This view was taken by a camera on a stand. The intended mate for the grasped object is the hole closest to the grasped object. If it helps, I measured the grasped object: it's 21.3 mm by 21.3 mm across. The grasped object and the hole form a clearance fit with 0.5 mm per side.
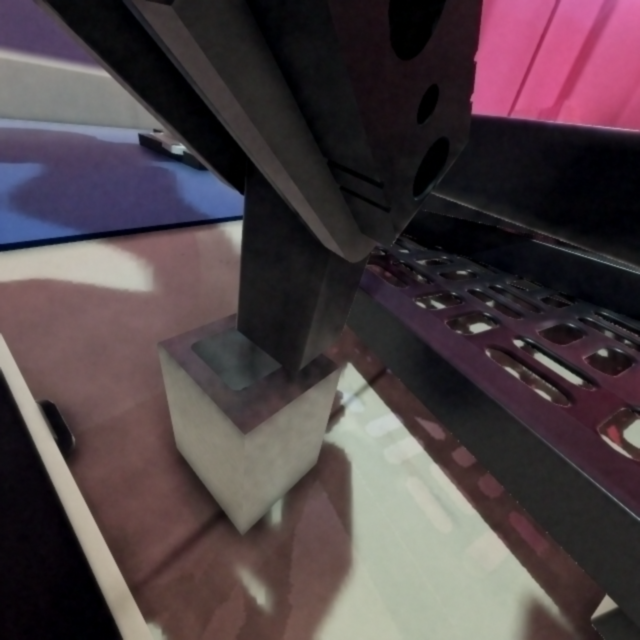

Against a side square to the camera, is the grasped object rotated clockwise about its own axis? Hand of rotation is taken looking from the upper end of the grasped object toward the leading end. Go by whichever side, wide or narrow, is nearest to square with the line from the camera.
yes
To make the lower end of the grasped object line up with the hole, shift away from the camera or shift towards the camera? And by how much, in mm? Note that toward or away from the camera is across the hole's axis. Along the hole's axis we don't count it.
1.7 mm away
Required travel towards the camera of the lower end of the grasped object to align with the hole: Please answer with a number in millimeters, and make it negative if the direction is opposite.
-1.7
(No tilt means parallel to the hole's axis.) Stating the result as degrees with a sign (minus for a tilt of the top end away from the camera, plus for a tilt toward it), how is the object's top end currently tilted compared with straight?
+4°
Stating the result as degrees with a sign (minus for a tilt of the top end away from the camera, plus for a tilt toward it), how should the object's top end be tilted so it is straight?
-4°
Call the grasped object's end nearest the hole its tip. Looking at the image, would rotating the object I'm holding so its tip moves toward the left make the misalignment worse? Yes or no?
Yes
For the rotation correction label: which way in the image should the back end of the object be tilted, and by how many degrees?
Left, 3°
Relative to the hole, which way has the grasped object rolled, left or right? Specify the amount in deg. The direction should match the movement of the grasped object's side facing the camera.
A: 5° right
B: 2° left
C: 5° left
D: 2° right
A
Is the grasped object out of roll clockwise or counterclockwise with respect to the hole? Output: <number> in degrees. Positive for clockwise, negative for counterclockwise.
-5
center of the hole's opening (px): (245, 350)
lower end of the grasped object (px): (290, 331)
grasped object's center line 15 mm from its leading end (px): (300, 284)
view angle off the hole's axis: 49°
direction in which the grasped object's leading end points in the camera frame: [-0.22, 0.76, 0.61]
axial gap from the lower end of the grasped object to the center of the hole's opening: 8.9 mm
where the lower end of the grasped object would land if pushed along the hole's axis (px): (287, 356)
